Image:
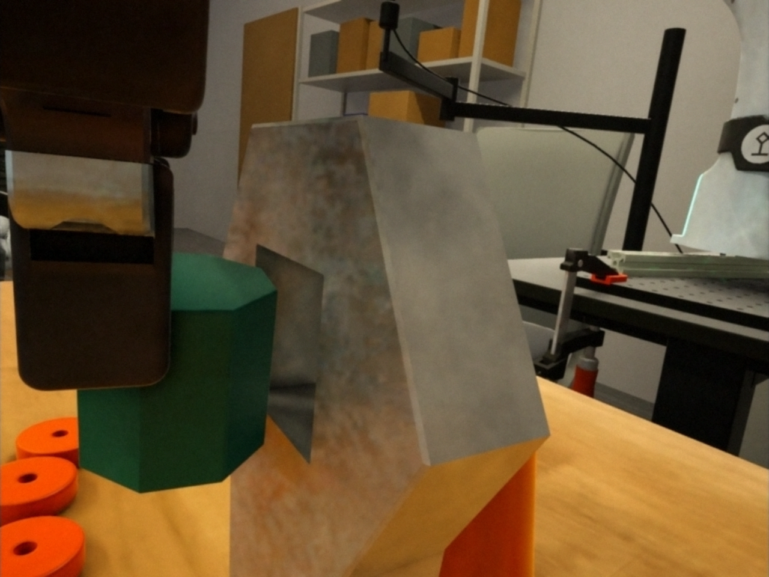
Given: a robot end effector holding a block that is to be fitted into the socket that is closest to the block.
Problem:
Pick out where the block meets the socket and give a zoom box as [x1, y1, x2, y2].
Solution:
[0, 90, 460, 550]
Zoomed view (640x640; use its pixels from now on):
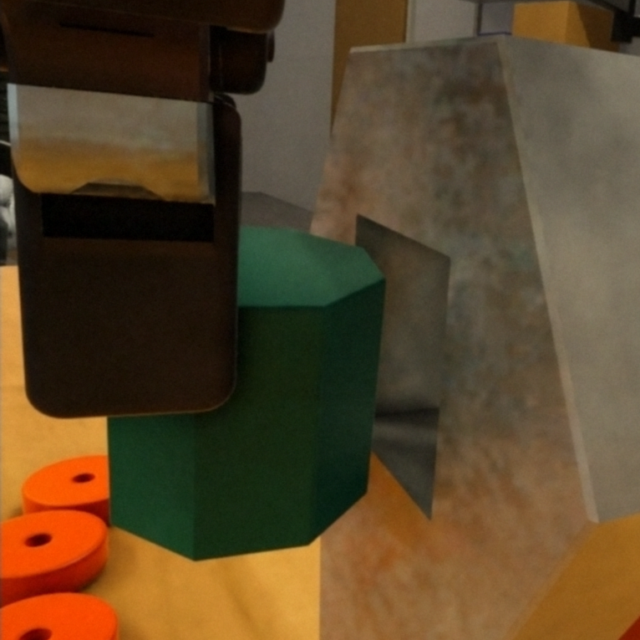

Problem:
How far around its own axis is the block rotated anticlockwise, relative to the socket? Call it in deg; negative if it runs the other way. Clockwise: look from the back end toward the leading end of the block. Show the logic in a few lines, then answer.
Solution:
Across its leading end, its midline runs from (357, 469) to (375, 262)
Matched to the socket, that would run from (360, 475) to (372, 258)
So it's rolled about 6° clockwise
So: -6

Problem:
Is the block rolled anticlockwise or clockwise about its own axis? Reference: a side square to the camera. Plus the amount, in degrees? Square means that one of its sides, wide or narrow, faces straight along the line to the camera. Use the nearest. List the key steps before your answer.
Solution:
Across its leading end, its midline runs from (357, 469) to (375, 262)
Square to the camera, that would run from (369, 487) to (363, 257)
So it's rolled about 27° clockwise
So: 27° clockwise

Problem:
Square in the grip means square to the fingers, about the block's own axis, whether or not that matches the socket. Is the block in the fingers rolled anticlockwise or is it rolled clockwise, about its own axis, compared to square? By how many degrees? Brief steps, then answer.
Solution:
Across its leading end, its midline runs from (357, 469) to (375, 262)
Square in the fingers, that would run from (360, 475) to (372, 258)
So it's rolled about 6° clockwise
So: 6° clockwise

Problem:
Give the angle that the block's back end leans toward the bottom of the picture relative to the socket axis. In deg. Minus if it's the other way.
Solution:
-2

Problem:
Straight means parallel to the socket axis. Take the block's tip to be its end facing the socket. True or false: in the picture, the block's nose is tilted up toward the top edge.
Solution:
False

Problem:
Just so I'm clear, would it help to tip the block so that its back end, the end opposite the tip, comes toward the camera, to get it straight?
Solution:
Yes

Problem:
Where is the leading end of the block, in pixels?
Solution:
(366, 370)

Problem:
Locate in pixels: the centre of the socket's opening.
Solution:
(390, 352)

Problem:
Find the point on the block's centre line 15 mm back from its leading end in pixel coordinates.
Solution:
(272, 375)

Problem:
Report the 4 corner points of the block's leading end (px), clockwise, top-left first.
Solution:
(363, 244), (389, 281), (369, 500), (347, 441)

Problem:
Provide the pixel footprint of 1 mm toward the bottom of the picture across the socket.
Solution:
5.9

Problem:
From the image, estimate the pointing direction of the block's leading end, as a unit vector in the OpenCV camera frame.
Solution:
[0.90, 0.00, 0.44]

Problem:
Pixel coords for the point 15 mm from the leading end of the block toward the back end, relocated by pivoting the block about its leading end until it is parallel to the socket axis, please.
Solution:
(274, 379)

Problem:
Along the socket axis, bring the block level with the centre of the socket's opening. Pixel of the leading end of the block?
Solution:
(388, 368)
